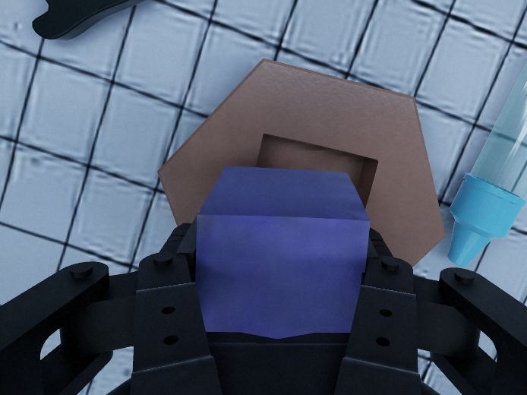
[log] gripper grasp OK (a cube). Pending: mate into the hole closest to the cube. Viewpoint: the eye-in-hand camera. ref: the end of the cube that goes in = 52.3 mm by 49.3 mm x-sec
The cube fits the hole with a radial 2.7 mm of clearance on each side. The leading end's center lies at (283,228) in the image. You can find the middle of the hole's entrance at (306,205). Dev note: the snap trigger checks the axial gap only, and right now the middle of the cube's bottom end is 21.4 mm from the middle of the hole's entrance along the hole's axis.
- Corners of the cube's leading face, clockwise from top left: (225,165), (347,172), (336,285), (222,281)
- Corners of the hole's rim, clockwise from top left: (263,132), (379,159), (346,272), (235,249)
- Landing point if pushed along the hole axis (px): (282,210)
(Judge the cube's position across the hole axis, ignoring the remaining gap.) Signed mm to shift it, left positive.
-11 mm
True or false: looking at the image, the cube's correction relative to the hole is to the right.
True
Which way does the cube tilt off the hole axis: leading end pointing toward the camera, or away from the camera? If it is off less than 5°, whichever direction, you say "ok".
ok
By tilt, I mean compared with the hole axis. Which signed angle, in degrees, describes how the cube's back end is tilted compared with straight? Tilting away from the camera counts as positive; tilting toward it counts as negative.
+2°
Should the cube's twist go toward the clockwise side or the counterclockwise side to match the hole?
clockwise
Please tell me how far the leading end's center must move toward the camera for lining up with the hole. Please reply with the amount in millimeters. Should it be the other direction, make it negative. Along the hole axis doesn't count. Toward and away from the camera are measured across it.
+1
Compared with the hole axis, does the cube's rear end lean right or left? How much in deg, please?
0°
